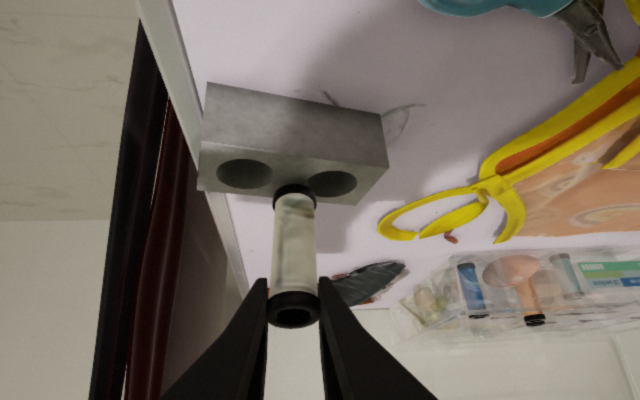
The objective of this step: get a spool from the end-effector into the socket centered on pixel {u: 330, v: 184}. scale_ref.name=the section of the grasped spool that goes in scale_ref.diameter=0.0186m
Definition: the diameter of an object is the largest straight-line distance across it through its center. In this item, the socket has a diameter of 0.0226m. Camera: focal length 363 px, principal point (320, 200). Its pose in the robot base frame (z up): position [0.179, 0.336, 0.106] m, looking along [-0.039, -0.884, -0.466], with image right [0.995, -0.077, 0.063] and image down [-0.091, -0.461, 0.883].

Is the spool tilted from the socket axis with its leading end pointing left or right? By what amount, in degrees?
Left, 1 deg
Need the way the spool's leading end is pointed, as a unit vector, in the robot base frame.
[-0.03, -0.26, -0.96]
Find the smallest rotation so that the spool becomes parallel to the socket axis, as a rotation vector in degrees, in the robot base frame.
[15, -2, 0]
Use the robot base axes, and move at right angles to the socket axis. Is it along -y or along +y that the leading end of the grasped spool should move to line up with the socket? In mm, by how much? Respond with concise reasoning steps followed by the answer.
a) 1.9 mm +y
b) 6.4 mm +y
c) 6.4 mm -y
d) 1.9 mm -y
Move right ≈ 15.8 mm, along [1.00, -0.06, 0.00]
Move farther from the camera ≈ -2.8 mm, along [-0.06, -1.00, 0.00]
y: 15.8 × -0.06 + -2.8 × -1.0 = 1.9 mm
Answer: a
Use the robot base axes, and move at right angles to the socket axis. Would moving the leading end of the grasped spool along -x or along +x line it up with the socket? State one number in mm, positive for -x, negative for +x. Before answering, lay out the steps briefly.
Move right ≈ 15.8 mm, along [1.00, -0.06, 0.00]
Move farther from the camera ≈ -2.8 mm, along [-0.06, -1.00, 0.00]
x: 15.8 × 1.0 + -2.8 × -0.06 = 16.0 mm
Answer: -16.0
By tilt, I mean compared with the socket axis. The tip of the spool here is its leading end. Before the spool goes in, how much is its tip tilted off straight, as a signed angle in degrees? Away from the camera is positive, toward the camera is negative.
+15°
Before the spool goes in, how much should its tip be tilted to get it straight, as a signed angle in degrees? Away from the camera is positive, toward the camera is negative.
-15°
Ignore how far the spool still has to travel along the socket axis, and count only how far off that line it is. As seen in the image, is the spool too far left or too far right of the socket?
Too far left
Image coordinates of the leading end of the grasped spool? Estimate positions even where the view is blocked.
(294, 198)
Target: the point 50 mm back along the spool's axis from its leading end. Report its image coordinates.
(297, 306)
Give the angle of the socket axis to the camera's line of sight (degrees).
60 deg
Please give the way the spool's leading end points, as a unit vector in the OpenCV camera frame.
[-0.07, -0.73, 0.68]
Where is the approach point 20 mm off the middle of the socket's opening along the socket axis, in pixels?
(334, 228)
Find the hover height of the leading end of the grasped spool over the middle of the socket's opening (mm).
3.9 mm
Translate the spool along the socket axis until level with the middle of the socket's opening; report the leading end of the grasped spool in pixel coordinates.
(294, 190)
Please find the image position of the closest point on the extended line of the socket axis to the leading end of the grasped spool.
(331, 192)
